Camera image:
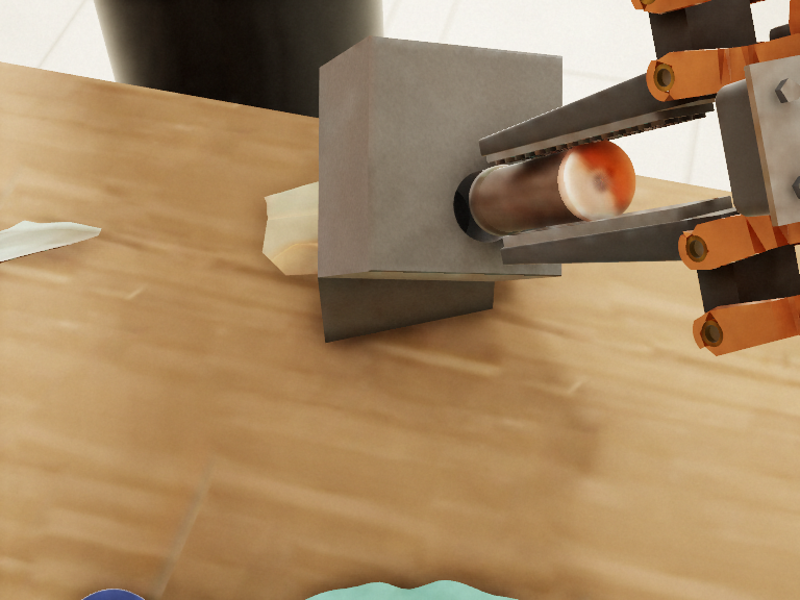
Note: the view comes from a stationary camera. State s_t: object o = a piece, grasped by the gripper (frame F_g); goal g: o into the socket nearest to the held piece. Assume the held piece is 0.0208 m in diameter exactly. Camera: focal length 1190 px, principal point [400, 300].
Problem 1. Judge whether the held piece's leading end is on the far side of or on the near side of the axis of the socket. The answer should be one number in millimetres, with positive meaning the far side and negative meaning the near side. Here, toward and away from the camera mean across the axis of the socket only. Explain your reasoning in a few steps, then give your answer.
Leading end at [499, 201], socket at [486, 206]
Gap along the axis ≈ 6.5 mm
Pushed straight in, it lands at [490, 203]
Its miss has a component of 4.1 px to the far side
Scale that way ≈ 2.97 px/mm
Offset = 4.1 / 2.97 = 1.4 mm
Answer: +1.4

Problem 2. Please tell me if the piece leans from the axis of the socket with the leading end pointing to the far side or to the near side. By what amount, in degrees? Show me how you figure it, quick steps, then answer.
Leading end at [499, 201]
50 mm back along its center line: [584, 183]
If it were straight, that would be at [587, 182]
The difference has a component of 2.5 px to the near side
At about 3.35 px/mm, that's 2.5 / 3.35 = 0.7 mm
Its tail end leans asin(0.7 / 50) = 1° that way, so its leading end points to the far side
Answer: 1° to the far side

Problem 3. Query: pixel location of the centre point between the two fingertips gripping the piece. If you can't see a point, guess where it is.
[525, 195]

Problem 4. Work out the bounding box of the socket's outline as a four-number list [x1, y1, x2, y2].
[453, 170, 518, 242]

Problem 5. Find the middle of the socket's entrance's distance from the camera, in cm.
36.1 cm

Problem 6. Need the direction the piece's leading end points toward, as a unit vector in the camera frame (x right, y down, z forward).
[-0.36, 0.01, 0.93]

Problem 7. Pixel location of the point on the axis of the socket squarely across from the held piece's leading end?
[495, 204]
